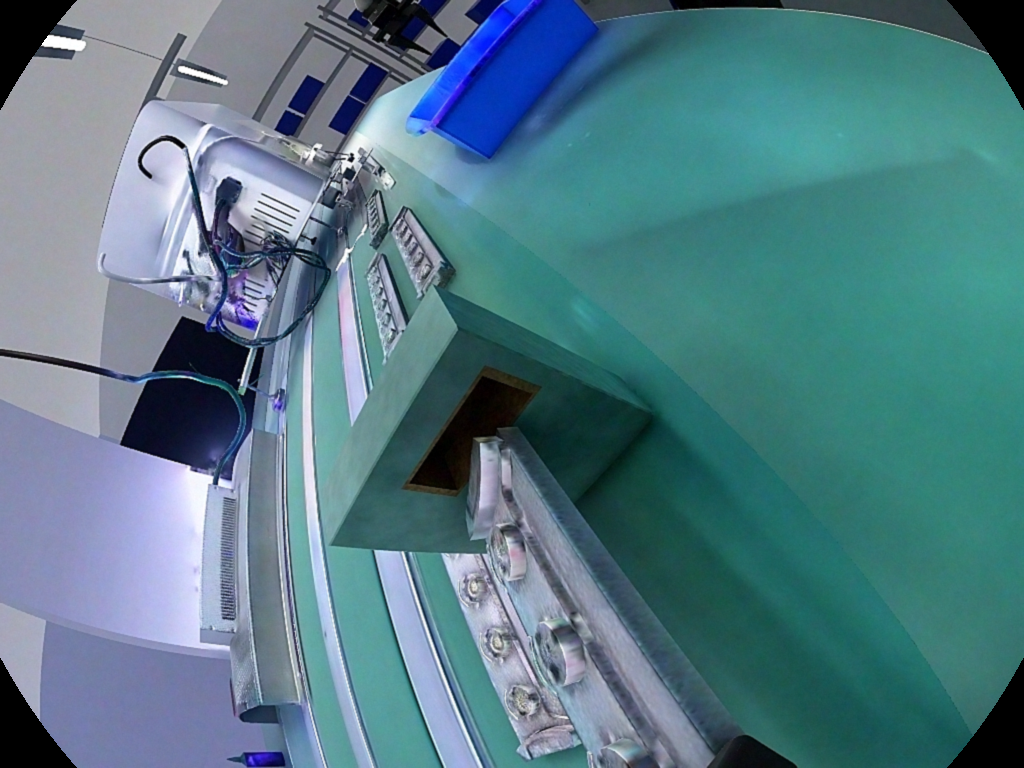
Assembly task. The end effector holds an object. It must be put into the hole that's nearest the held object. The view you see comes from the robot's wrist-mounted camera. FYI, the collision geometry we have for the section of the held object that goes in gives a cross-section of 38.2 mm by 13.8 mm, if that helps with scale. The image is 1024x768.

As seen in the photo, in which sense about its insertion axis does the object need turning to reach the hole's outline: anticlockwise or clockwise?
clockwise

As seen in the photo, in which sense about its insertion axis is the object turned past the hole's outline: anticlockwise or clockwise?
anticlockwise

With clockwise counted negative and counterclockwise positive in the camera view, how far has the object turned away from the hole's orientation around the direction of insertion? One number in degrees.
+24.3°

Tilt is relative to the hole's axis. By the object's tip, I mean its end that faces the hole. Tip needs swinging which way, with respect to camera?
Toward the camera.

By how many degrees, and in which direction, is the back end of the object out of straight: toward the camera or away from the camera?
13.1°, toward the camera

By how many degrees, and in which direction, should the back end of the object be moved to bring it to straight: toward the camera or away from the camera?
13.1°, away from the camera

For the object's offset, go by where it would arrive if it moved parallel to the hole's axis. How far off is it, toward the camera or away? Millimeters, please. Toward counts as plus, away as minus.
-15.0 mm

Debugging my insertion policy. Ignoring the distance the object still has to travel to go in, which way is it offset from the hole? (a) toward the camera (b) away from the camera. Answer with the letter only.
b

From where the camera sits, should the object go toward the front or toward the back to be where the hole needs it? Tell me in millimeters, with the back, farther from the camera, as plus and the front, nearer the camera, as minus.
-15.0 mm
